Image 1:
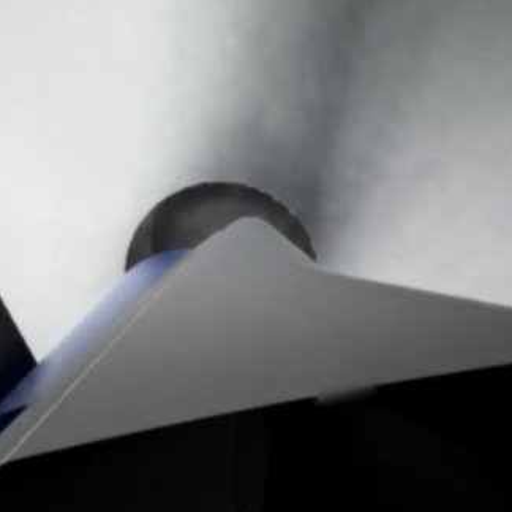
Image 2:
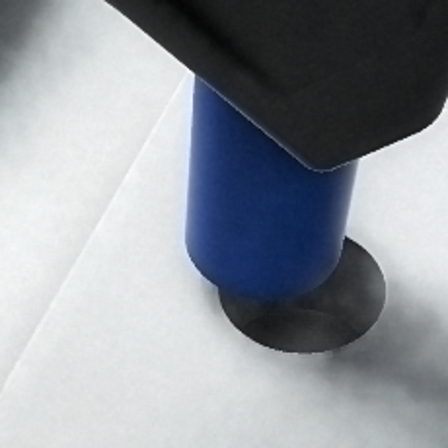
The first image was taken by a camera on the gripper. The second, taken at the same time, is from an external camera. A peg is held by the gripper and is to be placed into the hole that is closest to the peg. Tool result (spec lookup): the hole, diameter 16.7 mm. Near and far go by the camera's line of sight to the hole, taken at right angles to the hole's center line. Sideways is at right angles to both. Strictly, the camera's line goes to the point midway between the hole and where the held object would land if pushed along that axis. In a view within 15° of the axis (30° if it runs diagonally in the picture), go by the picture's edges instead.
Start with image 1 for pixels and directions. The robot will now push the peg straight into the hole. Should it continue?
No. Swing the peg's tail end 5 degrees away from the viewer, pivoting on its leading end. Shift the peg 5.2 mm toward the viewer. Then guide it straight in.
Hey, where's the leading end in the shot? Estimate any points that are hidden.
(190,339)
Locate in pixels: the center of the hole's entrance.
(220,277)
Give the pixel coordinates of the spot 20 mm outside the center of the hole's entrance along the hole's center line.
(189,347)
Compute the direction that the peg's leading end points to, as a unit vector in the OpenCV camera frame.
[0.19, -0.19, 0.96]
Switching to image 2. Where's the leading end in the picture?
(262,240)
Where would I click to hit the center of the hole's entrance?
(301,287)
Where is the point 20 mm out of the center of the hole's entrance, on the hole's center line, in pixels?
(307,145)
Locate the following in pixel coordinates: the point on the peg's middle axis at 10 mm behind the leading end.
(271,174)
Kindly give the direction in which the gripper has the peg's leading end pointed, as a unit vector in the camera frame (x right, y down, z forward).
[-0.04, 0.61, 0.79]
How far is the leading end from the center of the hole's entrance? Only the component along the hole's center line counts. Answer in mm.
3.3 mm
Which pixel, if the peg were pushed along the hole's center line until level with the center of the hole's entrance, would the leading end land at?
(262,261)
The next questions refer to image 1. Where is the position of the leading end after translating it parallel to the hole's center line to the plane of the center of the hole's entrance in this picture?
(195,328)
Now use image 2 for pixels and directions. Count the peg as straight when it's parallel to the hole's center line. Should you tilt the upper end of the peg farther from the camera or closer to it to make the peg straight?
farther
